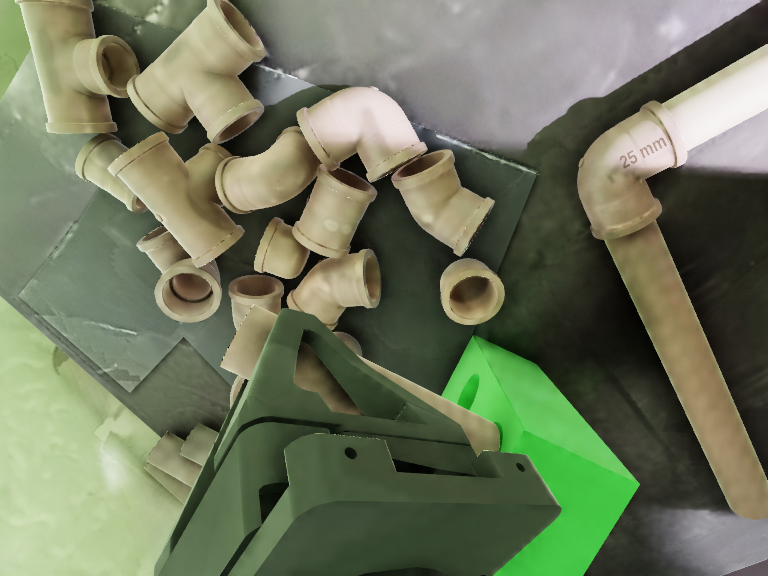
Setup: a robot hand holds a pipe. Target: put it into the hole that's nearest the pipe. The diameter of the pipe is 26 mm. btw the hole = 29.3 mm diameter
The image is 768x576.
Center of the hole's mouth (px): (484, 455)
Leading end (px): (481, 452)
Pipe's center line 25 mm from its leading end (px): (429, 427)
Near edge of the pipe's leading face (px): (496, 459)
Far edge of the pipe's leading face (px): (467, 445)
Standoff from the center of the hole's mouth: 2.5 mm
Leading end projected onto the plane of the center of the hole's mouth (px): (486, 454)
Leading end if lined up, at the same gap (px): (479, 452)

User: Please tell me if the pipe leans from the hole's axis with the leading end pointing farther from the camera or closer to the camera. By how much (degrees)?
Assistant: 9° farther

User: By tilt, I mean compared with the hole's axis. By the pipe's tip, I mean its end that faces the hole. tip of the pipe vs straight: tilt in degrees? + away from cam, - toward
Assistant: +9°
